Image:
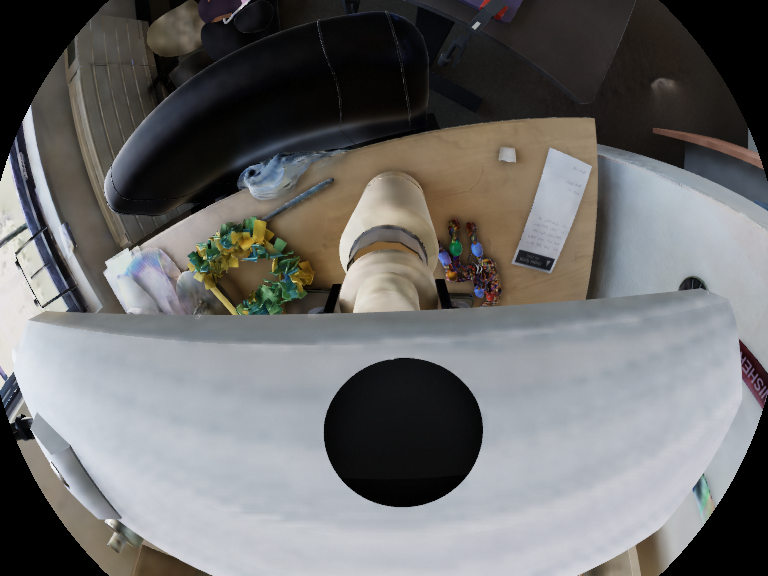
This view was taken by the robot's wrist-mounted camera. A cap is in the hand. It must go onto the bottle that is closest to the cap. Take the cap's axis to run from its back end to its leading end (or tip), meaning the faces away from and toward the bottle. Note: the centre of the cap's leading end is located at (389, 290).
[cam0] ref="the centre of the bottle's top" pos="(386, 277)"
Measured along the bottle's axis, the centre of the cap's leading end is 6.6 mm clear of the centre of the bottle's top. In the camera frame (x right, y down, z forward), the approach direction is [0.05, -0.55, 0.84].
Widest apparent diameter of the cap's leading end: 92 px
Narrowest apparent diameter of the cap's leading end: 77 px
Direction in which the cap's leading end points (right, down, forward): [0.04, -0.54, 0.84]
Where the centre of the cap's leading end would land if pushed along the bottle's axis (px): (389, 285)
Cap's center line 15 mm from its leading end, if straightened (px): (388, 301)
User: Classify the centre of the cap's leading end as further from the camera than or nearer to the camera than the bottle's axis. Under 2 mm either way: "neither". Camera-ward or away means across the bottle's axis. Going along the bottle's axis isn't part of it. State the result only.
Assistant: Further
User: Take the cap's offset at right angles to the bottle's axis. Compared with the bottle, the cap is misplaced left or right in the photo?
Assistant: Right
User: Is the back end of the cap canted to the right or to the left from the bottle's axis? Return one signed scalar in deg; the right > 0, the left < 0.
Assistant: 1
